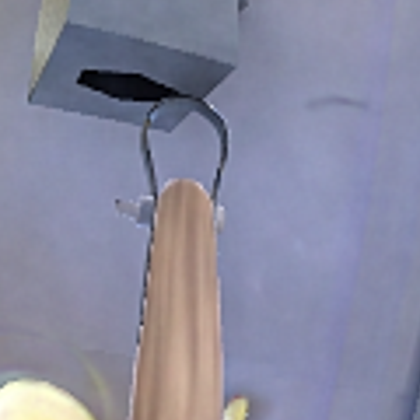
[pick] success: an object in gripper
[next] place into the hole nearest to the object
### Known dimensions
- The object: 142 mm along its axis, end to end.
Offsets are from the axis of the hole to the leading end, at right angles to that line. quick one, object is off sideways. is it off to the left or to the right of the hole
to the right
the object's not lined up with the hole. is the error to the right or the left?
to the right
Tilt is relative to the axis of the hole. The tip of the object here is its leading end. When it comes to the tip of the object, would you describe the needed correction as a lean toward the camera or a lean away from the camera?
Toward
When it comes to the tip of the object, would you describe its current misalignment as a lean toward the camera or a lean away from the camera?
Away
